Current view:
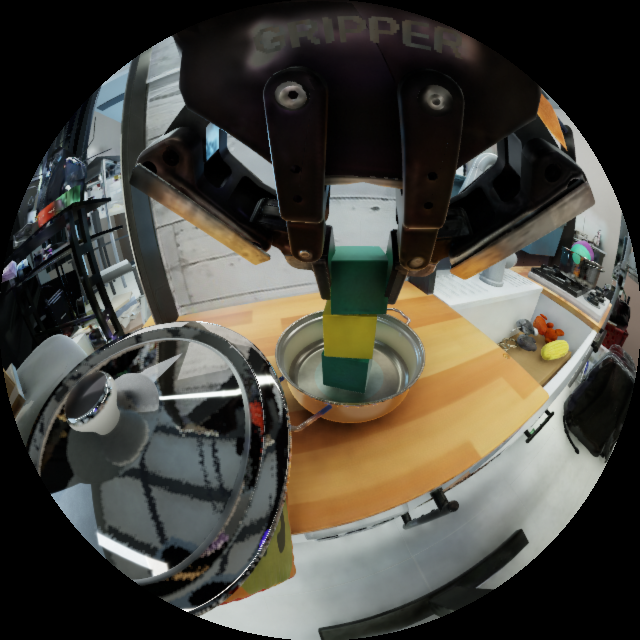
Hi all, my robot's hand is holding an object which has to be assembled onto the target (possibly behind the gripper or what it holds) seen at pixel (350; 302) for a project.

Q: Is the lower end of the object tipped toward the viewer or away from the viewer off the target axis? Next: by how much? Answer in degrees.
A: Away, 1°
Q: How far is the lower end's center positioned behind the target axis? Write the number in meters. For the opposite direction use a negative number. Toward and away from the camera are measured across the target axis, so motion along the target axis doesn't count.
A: -0.0007
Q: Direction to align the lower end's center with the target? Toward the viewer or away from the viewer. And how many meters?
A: Away, 0.0007 m
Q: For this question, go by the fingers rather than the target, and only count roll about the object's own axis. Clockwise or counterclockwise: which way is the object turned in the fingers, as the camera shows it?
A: counterclockwise
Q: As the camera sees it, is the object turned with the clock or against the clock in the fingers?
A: against
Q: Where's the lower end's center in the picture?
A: [356, 301]
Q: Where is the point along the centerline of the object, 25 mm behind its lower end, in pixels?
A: [357, 259]
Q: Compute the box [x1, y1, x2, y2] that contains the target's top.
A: [321, 291, 377, 317]
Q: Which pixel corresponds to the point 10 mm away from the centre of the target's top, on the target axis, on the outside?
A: [351, 287]
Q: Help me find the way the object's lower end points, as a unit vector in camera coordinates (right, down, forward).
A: [0.05, 0.84, 0.54]
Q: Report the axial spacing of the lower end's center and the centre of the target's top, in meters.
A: 0.0012 m
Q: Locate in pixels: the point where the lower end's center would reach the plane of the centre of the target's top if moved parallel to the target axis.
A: [356, 303]
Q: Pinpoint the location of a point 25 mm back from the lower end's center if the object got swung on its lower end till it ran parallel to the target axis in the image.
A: [357, 259]
